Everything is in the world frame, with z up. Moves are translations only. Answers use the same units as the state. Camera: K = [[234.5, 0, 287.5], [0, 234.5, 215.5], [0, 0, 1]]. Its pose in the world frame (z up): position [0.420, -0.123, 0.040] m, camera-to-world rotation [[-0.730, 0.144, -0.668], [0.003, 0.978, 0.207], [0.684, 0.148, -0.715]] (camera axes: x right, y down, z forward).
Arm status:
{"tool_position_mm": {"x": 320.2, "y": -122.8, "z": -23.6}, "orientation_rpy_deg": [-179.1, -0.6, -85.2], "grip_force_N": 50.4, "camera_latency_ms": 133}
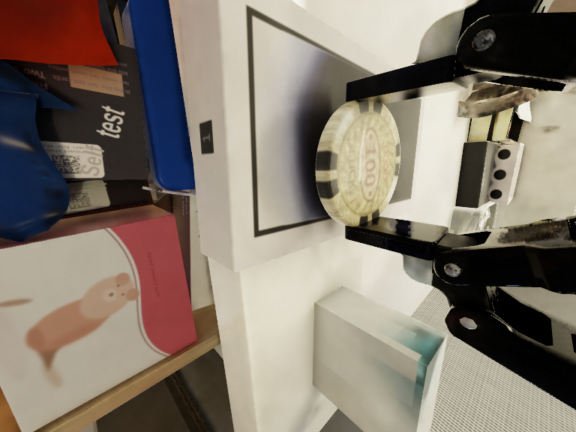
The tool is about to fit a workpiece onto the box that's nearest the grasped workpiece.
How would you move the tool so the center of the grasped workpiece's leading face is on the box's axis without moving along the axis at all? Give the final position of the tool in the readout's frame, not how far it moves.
{"x": 293.5, "y": -133.3, "z": -23.6}
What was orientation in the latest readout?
[-179.1, -0.6, -85.2]
